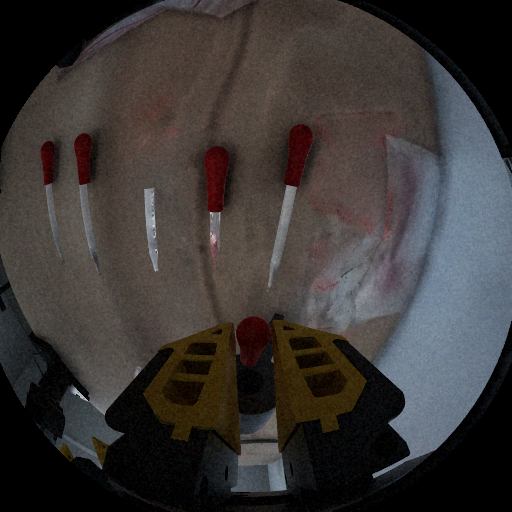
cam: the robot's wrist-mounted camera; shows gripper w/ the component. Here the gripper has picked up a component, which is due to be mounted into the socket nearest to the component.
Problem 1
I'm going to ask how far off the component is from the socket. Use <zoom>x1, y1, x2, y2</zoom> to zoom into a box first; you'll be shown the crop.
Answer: <zoom>180, 280, 330, 430</zoom>
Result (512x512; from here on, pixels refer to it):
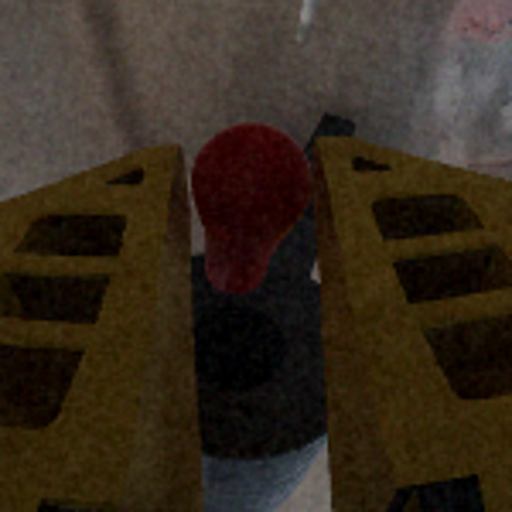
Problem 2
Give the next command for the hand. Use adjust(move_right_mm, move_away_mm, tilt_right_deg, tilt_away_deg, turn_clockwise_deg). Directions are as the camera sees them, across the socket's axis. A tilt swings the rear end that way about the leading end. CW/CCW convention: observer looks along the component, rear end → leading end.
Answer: adjust(3.4, -9.7, 0, 17, 0)
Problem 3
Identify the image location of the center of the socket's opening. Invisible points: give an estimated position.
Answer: [237, 345]
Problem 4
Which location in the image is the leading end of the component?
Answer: [235, 267]
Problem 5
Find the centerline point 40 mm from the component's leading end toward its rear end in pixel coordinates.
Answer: [256, 155]
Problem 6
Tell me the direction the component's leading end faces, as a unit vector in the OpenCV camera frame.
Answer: [-0.09, 0.77, 0.63]
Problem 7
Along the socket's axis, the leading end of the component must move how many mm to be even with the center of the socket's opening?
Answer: 10.0 mm
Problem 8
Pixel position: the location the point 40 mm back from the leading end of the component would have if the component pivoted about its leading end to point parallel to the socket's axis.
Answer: [272, 89]
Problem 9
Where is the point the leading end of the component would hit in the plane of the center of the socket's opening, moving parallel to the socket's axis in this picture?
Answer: [228, 299]
